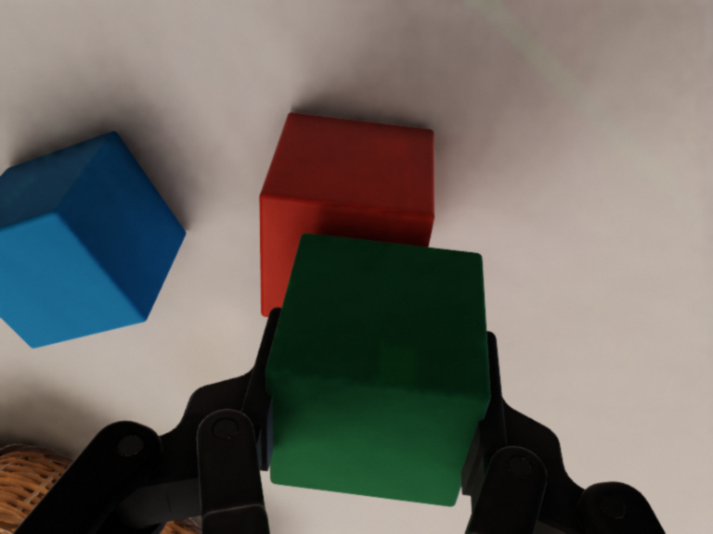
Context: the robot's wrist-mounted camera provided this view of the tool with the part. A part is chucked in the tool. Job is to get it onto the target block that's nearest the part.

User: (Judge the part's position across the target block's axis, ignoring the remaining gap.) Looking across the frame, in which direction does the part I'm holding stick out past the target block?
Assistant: To the right.
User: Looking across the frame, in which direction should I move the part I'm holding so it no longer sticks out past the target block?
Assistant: To the left.
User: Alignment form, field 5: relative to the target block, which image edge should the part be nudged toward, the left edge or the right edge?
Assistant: Left edge
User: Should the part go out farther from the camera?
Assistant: No
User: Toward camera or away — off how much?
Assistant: 4.6 mm away from the camera.
